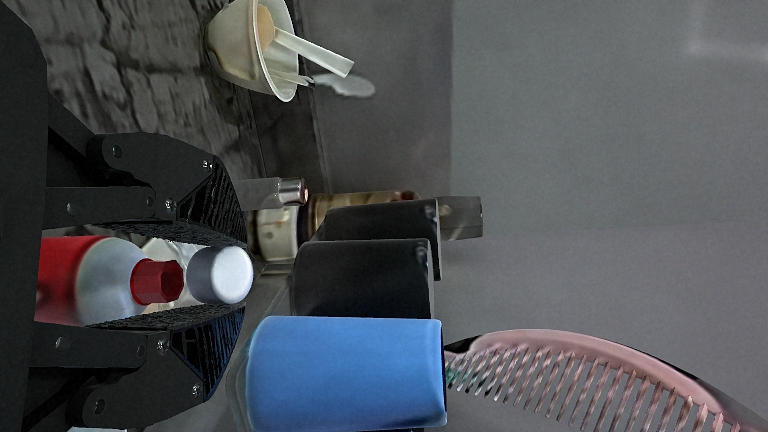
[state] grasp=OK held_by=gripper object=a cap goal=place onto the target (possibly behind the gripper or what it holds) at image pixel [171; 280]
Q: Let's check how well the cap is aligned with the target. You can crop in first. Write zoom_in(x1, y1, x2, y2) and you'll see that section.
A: zoom_in(140, 180, 300, 340)
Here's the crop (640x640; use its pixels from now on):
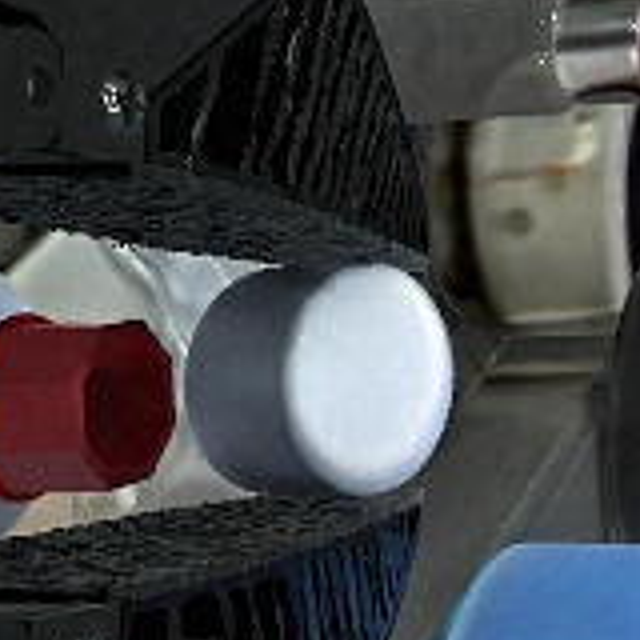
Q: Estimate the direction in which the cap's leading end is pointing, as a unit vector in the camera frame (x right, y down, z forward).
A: [-0.90, 0.07, 0.43]
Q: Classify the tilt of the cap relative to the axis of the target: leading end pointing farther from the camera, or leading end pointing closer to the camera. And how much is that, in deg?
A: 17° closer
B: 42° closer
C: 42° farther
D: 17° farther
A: D
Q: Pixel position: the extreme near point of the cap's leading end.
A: (175, 383)
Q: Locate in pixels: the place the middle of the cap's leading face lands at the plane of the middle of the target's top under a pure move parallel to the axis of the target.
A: (127, 386)
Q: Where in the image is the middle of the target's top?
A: (126, 403)
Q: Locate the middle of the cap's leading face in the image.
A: (269, 380)
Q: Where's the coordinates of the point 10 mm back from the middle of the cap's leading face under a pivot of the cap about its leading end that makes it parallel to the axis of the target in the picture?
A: (361, 376)
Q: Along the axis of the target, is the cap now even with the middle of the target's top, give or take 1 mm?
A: no
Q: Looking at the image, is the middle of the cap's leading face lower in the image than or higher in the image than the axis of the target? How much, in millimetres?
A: 2 mm higher
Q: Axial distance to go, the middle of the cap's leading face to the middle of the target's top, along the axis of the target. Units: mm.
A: 16 mm
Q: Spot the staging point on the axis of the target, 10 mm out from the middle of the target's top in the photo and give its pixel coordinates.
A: (216, 399)
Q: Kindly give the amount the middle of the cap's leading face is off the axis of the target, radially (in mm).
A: 2
